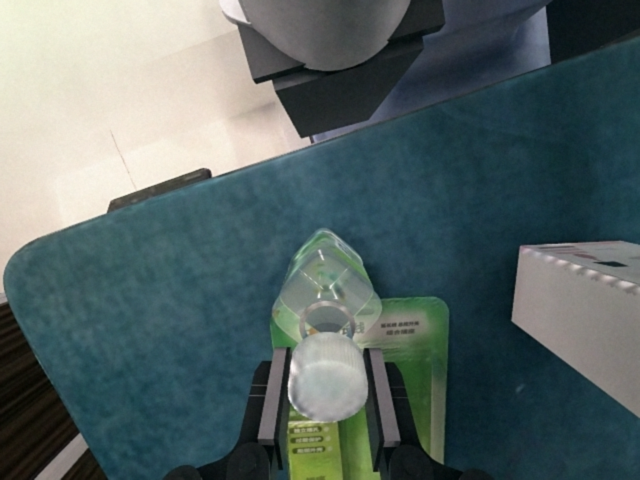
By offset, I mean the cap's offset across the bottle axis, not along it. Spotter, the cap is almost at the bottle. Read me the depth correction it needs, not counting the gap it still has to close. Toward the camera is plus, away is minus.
-3.2 mm
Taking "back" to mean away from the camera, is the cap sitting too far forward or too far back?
too far forward
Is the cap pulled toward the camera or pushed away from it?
pulled
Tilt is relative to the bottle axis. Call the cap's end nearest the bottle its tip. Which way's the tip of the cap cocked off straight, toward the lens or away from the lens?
Toward
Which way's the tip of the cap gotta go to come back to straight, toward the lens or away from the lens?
Away
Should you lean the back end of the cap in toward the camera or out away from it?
toward
